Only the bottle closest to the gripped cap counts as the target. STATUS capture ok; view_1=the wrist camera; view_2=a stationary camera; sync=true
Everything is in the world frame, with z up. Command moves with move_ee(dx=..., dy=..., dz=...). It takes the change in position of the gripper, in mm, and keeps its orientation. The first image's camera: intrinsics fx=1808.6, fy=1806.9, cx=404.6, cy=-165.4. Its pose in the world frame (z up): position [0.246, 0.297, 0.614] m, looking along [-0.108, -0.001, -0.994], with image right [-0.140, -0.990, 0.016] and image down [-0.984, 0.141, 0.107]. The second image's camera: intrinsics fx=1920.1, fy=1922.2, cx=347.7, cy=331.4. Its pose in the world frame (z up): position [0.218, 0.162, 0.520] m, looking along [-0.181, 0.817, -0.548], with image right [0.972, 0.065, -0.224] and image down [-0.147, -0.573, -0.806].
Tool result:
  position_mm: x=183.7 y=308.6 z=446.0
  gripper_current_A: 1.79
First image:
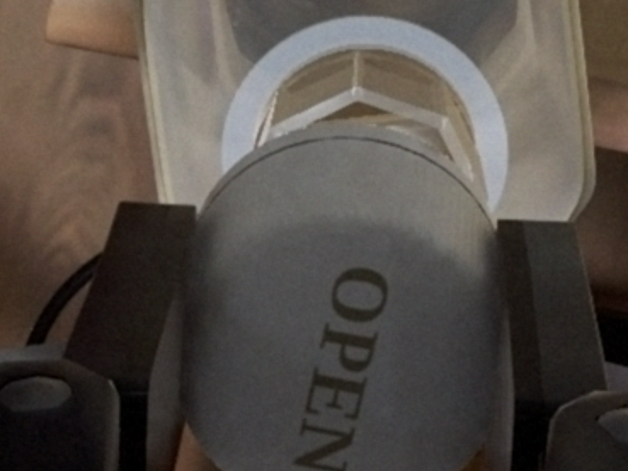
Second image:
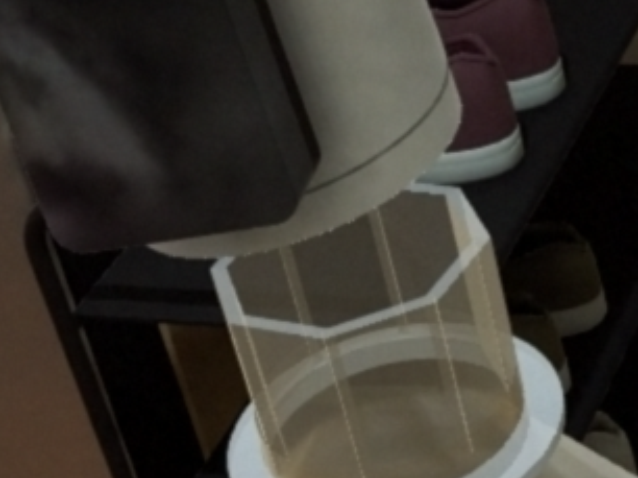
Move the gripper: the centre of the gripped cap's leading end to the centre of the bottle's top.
move_ee(dx=2.9, dy=-2.2, dz=-9.0)
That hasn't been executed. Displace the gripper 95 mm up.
move_ee(dx=0.0, dy=0.0, dz=95.0)
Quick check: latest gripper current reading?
1.79 A
